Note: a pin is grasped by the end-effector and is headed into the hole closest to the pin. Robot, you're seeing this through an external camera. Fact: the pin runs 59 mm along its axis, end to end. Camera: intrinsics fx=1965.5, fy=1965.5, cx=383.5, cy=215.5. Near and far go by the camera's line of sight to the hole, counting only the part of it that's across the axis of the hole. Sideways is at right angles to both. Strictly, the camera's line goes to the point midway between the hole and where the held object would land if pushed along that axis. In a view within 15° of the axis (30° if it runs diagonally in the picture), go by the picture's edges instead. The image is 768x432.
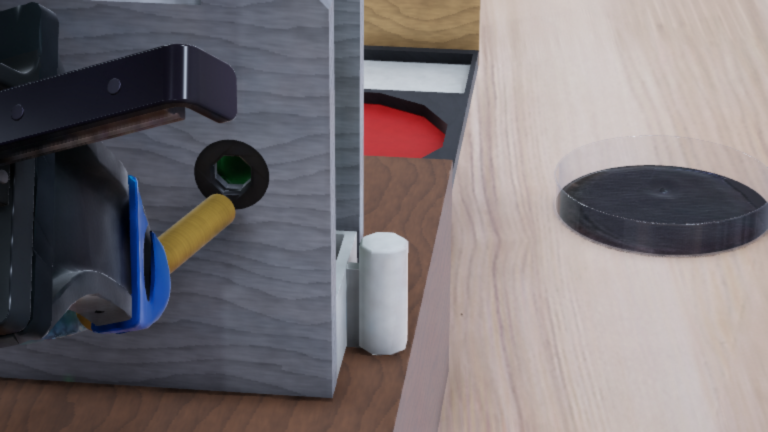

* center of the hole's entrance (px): (232, 174)
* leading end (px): (221, 208)
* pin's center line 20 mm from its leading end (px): (180, 242)
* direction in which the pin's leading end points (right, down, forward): [0.38, -0.37, 0.84]
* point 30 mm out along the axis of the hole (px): (204, 229)
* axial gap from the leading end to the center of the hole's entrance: 9.3 mm
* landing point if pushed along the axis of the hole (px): (229, 192)

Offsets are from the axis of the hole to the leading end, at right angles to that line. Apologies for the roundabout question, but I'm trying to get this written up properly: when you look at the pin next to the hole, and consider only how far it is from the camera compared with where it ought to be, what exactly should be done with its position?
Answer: Move it closer to the camera

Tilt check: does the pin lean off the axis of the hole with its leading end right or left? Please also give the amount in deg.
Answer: right, 14°
